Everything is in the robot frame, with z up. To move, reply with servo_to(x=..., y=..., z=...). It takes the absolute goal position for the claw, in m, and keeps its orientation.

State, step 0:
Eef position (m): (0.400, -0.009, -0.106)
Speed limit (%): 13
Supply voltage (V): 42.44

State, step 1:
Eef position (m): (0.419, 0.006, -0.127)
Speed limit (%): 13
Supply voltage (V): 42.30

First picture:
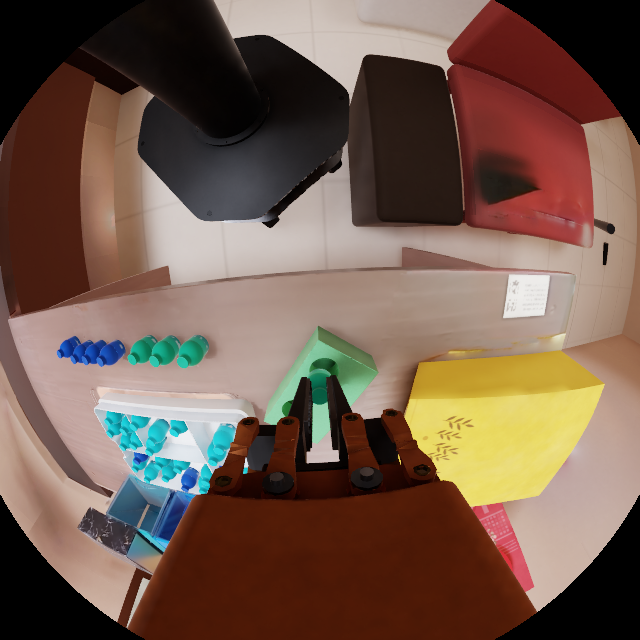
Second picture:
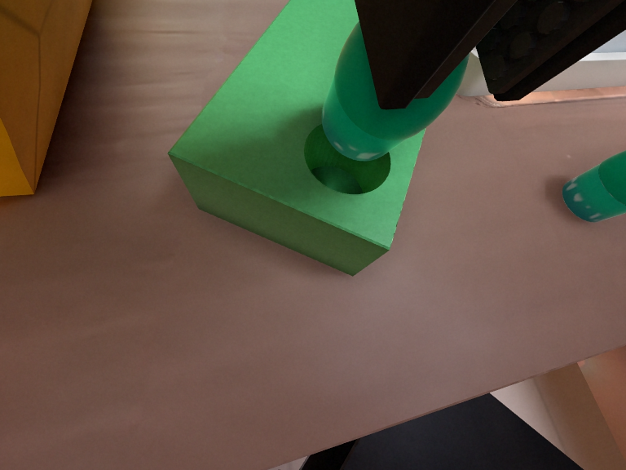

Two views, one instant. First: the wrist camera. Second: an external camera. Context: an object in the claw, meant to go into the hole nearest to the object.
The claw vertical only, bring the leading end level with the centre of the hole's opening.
servo_to(x=0.419, y=0.006, z=-0.131)
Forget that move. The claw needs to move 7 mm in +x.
servo_to(x=0.426, y=0.006, z=-0.127)
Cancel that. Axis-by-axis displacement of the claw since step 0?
(0.019, 0.015, -0.021)
